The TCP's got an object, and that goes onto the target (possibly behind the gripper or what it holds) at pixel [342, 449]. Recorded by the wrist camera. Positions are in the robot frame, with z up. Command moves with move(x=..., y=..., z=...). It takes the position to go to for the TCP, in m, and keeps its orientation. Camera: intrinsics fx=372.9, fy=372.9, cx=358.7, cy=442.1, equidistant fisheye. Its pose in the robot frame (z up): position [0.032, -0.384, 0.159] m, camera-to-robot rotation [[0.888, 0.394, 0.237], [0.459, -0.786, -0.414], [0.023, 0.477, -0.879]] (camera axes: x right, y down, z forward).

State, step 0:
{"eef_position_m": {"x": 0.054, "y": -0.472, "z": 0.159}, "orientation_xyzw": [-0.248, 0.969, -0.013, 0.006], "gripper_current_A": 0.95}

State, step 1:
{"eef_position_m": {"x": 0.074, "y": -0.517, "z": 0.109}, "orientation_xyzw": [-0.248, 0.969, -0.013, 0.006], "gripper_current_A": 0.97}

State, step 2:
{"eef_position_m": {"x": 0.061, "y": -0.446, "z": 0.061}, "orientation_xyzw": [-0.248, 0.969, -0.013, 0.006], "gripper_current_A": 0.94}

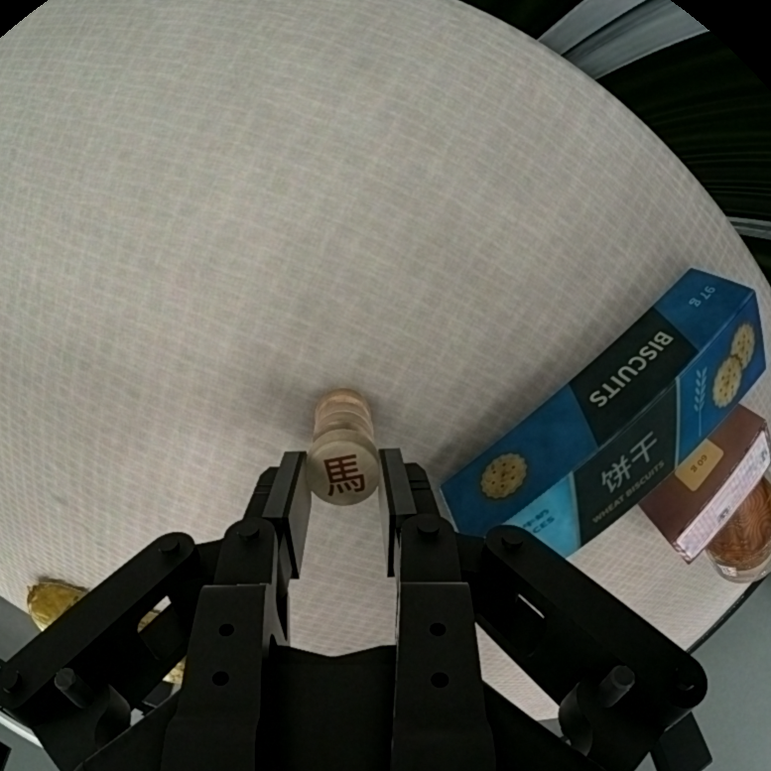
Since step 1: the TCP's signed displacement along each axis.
{"x": -0.013, "y": 0.071, "z": -0.048}
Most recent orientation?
[-0.248, 0.969, -0.013, 0.006]
